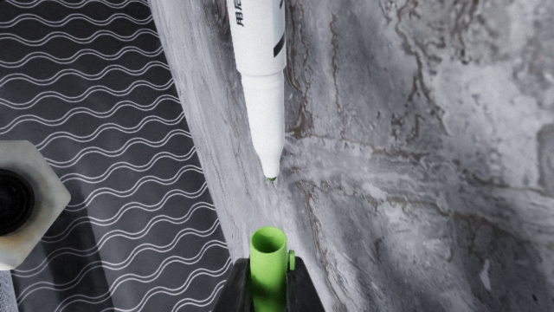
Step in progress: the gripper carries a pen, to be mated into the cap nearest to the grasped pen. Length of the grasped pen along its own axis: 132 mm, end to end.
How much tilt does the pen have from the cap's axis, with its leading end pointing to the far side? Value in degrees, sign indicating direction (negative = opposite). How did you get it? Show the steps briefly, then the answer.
Leading end at (272, 180)
30 mm back along its center line: (262, 77)
If it were straight, that would be at (270, 70)
The difference has a component of 4.9 px to the near side
At about 1.27 px/mm, that's 4.9 / 1.27 = 3.9 mm
Its rear end leans asin(3.9 / 30) = 7° that way, so its leading end points to the far side
Final answer: 7
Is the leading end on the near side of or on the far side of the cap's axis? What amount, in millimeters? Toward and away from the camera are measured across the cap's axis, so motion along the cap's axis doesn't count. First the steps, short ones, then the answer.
Leading end at (272, 180), cap at (268, 239)
Gap along the axis ≈ 18.5 mm
Pushed straight in, it lands at (273, 227)
Its miss has a component of 11.5 px to the far side
Scale that way ≈ 2.51 px/mm
Offset = 11.5 / 2.51 = 4.6 mm
Final answer: 4.6 mm to the far side
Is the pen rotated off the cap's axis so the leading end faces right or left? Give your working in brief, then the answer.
Leading end at (272, 180)
30 mm back along its center line: (262, 77)
If it were straight, that would be at (270, 70)
The difference has a component of 7.9 px left
At about 4.68 px/mm, that's 7.9 / 4.68 = 1.7 mm
Its rear end leans asin(1.7 / 30) = 3° that way, so its leading end points right
Final answer: right
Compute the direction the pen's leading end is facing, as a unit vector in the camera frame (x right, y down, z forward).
[0.06, 0.77, 0.63]
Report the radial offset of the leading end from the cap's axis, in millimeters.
4.9
